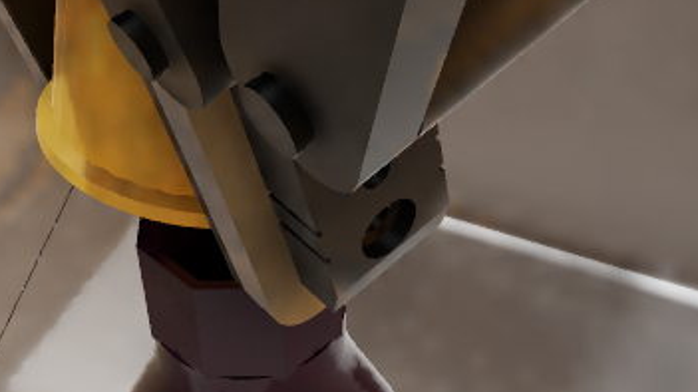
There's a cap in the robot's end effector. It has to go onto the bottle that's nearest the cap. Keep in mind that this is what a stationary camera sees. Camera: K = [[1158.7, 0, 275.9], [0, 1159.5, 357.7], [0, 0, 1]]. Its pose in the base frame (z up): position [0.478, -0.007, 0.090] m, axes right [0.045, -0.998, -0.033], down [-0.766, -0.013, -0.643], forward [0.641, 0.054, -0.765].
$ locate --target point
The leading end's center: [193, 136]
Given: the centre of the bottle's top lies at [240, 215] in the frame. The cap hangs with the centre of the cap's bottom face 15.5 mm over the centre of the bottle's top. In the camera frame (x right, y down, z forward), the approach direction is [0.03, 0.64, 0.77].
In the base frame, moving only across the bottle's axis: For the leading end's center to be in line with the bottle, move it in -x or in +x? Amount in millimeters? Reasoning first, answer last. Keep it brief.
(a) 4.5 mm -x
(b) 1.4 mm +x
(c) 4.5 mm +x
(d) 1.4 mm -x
Move right ≈ 4.5 mm, along [0.14, -0.99, 0.00]
Move away from the camera ≈ 3.9 mm, along [0.99, 0.14, 0.00]
x: 4.5 × 0.14 + 3.9 × 0.99 = 4.5 mm
Answer: c
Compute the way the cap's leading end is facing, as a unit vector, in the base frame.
[-0.15, 0.19, -0.97]
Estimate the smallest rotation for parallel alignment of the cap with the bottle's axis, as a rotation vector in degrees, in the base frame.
[-11, -9, 0]
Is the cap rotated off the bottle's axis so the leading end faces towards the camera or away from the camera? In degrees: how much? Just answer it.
7° towards
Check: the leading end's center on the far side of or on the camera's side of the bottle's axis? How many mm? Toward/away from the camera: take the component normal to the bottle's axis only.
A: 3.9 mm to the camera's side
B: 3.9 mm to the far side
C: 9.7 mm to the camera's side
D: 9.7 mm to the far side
A
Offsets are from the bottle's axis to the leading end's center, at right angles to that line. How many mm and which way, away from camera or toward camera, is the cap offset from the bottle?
3.9 mm toward the camera.
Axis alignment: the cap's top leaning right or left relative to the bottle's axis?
Right
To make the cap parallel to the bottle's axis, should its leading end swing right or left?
Right
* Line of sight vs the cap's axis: 59°
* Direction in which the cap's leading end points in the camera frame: [-0.16, 0.74, 0.66]
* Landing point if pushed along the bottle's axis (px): [204, 241]
